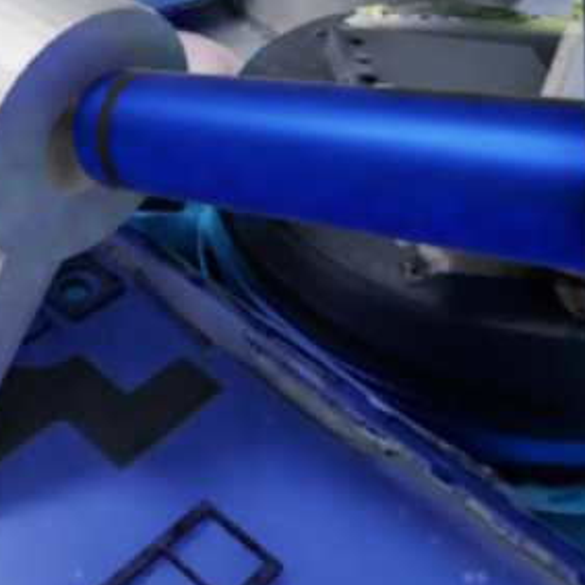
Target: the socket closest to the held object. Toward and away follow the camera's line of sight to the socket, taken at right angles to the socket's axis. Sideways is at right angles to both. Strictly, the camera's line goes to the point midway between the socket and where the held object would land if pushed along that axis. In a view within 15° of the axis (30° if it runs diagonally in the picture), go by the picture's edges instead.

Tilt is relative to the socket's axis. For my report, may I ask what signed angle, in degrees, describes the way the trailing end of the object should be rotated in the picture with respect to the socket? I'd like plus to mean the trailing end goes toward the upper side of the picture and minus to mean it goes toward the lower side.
-18°
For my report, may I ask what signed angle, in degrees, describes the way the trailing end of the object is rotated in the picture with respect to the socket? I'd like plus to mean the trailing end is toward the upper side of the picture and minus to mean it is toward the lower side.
+18°
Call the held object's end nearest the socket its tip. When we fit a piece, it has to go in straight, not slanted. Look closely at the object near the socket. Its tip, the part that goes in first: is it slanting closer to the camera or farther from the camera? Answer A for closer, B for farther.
B
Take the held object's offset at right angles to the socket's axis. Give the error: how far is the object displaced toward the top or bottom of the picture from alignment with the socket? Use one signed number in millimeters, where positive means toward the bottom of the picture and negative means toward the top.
-2.7 mm
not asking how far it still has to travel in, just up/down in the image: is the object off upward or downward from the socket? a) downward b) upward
b
